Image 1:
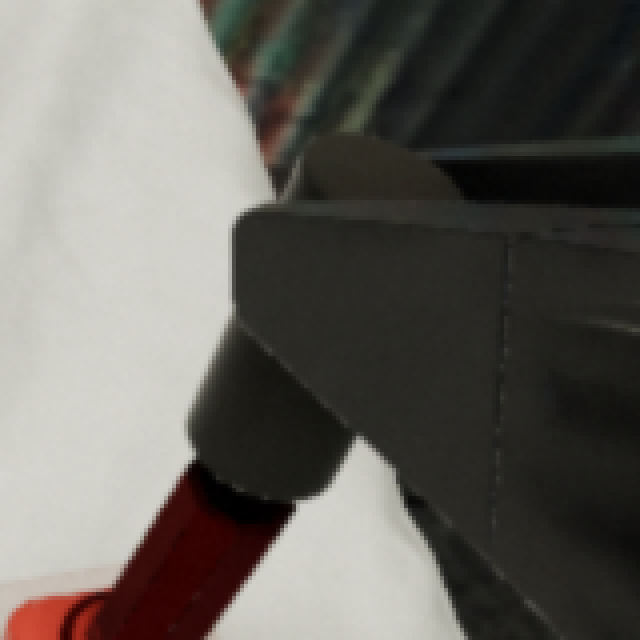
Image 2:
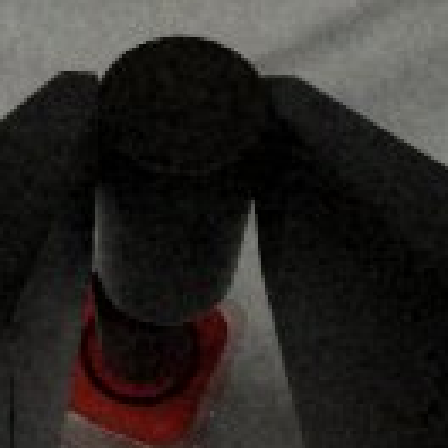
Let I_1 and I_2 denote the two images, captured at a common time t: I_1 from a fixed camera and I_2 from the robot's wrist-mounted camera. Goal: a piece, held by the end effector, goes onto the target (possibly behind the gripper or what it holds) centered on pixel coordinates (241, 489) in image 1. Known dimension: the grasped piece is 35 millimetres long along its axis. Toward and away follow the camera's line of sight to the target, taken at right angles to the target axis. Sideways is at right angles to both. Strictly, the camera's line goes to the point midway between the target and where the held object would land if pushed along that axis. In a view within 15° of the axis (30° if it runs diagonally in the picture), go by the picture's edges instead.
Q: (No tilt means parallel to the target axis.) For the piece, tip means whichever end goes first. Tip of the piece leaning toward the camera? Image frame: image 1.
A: Yes
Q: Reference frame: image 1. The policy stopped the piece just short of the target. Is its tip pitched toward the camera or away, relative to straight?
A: Its tip is pitched toward the camera.
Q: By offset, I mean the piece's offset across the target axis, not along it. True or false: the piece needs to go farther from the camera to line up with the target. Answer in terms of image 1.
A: False
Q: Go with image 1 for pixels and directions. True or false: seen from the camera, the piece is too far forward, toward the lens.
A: False
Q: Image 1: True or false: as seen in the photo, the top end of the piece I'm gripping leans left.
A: True
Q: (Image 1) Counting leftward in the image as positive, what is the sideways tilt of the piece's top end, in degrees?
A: 6.4°
